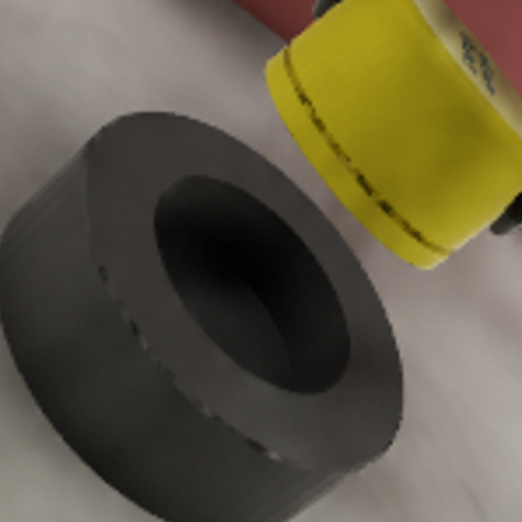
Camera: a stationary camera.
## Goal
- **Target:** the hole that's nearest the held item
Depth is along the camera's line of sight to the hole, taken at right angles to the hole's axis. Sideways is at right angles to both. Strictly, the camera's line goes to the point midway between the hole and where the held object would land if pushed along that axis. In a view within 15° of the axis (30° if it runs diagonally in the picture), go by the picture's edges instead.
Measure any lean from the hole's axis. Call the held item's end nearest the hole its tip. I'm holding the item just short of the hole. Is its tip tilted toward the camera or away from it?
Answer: Toward the camera.

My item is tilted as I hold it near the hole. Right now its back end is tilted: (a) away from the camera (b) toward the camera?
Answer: a

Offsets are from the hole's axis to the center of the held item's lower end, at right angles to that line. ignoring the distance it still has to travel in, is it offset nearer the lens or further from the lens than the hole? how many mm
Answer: nearer the lens, 6.0 mm

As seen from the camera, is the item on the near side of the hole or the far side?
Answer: near

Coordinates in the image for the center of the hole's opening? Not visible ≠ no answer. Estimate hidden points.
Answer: (256, 282)

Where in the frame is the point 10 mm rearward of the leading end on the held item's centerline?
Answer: (415, 113)

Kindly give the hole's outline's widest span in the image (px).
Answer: 261

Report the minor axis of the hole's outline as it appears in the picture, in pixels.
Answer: 133

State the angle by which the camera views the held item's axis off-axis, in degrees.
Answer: 76.6

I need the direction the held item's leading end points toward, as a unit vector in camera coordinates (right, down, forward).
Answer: [-0.75, 0.58, 0.31]

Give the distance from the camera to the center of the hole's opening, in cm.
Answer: 19.5 cm

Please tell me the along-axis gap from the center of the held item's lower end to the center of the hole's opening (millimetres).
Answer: 24.5

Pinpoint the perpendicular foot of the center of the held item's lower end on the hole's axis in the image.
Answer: (387, 175)
